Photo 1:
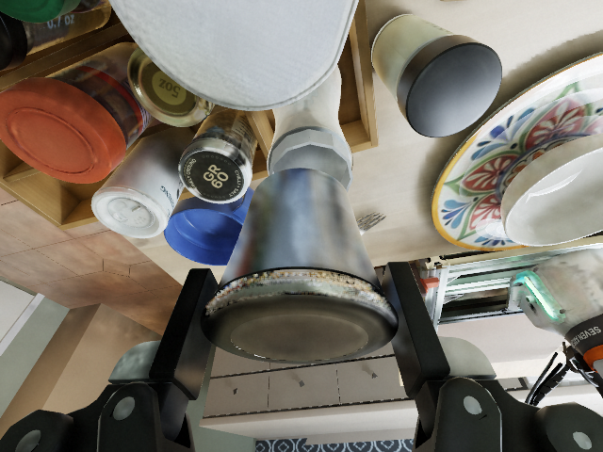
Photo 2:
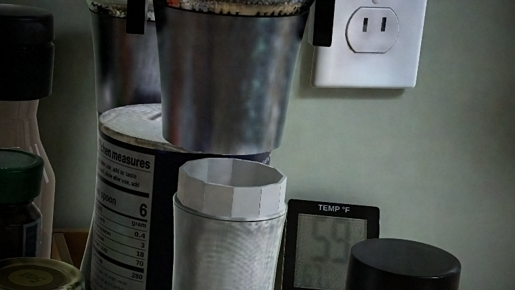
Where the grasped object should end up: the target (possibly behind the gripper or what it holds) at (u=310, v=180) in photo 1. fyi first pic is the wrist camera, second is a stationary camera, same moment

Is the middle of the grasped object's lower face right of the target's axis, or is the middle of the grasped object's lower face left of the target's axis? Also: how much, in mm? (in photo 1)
6 mm left

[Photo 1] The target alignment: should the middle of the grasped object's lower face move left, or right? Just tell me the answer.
right

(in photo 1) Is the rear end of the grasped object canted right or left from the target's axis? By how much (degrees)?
1° left

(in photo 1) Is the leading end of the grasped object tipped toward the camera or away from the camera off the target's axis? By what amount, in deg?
2° toward

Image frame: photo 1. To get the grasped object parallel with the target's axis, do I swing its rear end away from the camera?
no

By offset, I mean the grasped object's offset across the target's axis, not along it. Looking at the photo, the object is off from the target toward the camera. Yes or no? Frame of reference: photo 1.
No

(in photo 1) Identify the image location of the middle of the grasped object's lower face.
[300, 208]

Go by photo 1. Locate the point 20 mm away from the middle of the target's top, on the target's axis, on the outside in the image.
[312, 206]

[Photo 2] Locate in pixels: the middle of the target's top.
[233, 172]

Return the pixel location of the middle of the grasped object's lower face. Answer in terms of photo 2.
[222, 138]

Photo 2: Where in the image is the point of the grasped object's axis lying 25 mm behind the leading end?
[226, 76]

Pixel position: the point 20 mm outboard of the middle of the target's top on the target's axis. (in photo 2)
[237, 124]

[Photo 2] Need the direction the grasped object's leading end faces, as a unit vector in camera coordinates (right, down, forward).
[-0.07, 0.96, 0.27]

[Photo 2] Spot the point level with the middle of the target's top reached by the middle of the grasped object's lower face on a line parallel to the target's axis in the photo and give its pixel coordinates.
[219, 174]

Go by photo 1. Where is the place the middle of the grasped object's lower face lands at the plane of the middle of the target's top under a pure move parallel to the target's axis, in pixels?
[300, 189]

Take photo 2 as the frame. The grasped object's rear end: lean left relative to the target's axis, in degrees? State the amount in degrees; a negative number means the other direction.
1
